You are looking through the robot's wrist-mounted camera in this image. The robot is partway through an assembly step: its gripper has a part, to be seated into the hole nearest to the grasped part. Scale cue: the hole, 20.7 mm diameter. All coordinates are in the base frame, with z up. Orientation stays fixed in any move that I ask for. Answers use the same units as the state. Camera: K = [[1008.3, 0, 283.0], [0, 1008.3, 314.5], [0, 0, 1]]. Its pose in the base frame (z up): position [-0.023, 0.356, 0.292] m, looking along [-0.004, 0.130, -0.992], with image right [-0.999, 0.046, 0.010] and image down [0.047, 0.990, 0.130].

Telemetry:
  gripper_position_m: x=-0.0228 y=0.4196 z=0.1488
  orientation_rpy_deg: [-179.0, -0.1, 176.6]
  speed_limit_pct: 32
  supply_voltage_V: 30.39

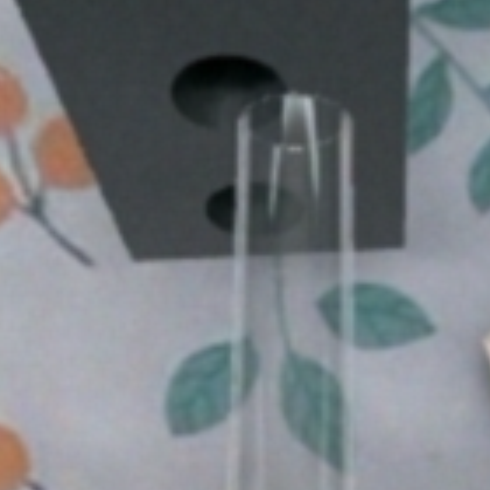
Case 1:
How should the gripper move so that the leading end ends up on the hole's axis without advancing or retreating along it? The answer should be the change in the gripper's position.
x=0.0115 y=-0.0015 z=0.0012
